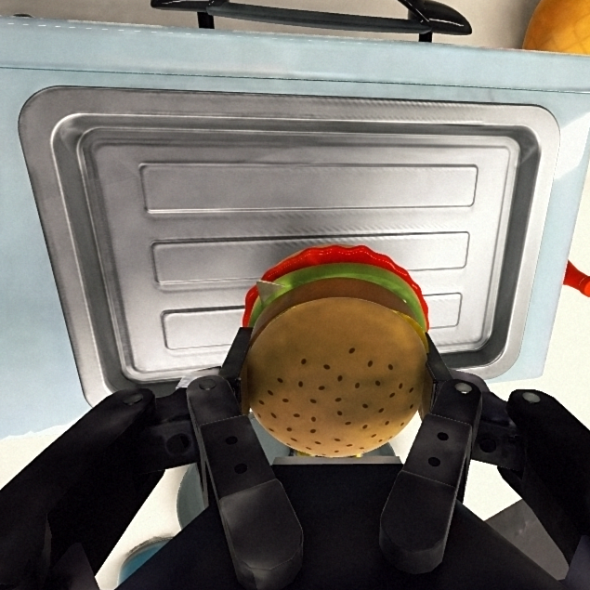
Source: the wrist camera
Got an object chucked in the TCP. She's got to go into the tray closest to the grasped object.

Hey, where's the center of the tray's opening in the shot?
(325, 266)
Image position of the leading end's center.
(334, 309)
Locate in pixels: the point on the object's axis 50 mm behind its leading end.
(334, 392)
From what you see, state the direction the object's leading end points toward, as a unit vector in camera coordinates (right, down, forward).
[-0.05, -0.52, 0.85]
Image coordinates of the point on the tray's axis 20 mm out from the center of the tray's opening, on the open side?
(332, 282)
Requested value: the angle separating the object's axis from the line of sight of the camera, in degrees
35.8°
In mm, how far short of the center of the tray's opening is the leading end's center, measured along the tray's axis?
18.6 mm
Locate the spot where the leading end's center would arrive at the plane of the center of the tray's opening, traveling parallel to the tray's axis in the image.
(327, 292)
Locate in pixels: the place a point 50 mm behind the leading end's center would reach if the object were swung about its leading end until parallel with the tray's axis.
(357, 372)
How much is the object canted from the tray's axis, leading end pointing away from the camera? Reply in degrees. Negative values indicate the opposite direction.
-6.3
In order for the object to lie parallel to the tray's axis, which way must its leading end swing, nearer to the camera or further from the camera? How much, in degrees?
Further, 6.3°
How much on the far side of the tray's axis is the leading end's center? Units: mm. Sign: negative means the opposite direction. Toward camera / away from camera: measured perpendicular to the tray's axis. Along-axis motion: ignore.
13.4
